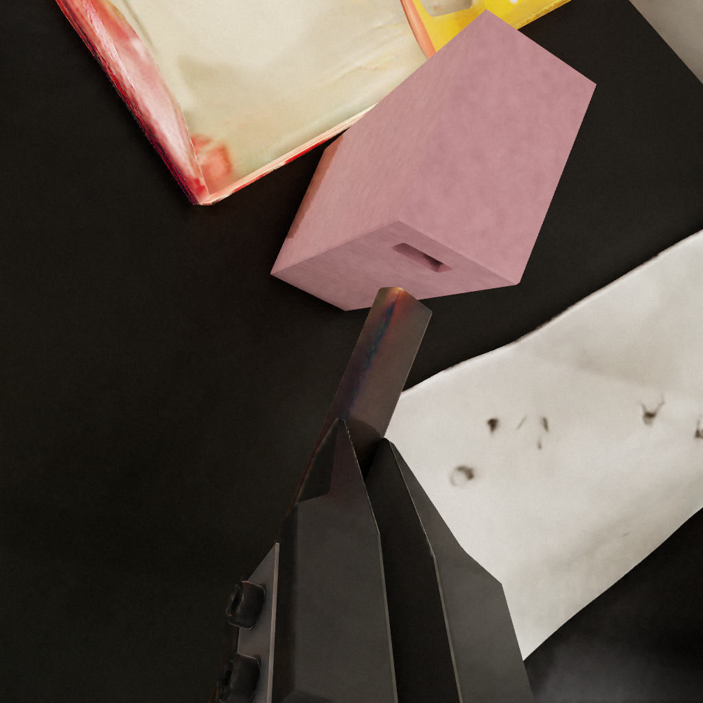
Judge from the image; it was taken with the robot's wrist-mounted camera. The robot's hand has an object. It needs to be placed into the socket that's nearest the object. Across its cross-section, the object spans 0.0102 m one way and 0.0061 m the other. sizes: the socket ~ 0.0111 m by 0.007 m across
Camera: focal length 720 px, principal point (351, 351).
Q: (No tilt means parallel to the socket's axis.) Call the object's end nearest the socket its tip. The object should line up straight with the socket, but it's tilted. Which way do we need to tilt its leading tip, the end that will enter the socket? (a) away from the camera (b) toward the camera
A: b
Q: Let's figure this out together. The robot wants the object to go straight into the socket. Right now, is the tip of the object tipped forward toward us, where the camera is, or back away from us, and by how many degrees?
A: Back away from us, 7 degrees.
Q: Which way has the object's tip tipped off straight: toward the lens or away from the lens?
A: Away from the lens, by 7°.
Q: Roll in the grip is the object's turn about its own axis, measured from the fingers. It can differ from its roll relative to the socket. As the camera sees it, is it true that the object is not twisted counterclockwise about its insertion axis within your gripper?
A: Yes
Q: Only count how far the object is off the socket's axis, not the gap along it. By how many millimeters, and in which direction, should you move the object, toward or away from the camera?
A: 3 mm toward the camera
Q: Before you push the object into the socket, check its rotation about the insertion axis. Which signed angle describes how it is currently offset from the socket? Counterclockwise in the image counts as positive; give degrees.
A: -18°
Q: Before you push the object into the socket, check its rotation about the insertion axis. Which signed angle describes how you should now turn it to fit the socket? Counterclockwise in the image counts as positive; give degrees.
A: +18°
